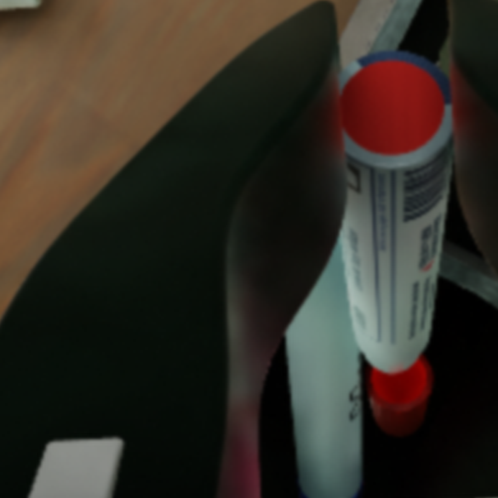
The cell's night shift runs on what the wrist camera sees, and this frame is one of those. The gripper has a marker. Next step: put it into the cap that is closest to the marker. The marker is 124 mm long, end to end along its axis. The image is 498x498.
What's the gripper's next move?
It's lined up and straight, so push it straight in.
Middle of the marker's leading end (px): (391, 367)
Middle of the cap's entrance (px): (398, 377)
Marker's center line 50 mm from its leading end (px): (391, 295)
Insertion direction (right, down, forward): [0.07, 0.38, 0.92]
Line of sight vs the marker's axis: 15°
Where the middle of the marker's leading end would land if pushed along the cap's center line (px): (392, 375)
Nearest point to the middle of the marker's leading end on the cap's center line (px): (398, 369)
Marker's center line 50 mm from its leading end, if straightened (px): (389, 296)
